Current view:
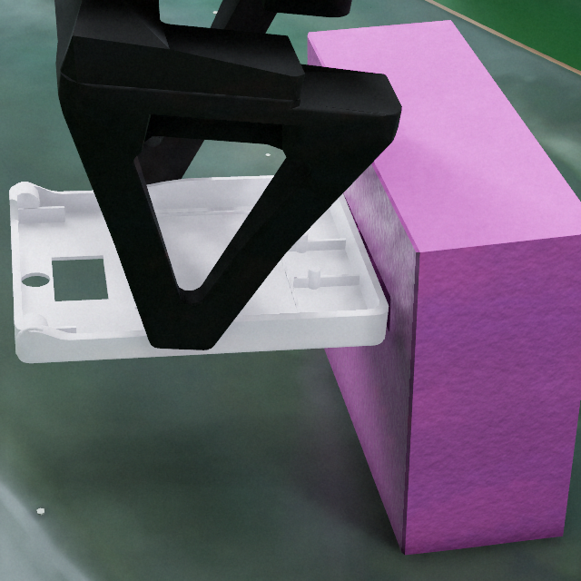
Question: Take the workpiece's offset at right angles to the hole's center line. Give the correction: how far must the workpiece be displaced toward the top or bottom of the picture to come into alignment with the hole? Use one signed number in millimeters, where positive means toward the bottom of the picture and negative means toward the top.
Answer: -3 mm
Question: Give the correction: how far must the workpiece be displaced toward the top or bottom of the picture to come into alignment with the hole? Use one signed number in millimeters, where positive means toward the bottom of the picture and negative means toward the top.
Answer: -3 mm
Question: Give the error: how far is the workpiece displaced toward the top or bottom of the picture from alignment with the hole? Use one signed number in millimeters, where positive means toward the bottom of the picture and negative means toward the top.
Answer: +3 mm
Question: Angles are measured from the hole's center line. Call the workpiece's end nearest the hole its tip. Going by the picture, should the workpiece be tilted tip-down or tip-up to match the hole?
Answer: tip-up
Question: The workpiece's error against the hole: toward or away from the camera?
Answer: Toward
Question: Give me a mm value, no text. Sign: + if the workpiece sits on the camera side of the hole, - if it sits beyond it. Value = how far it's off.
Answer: 6
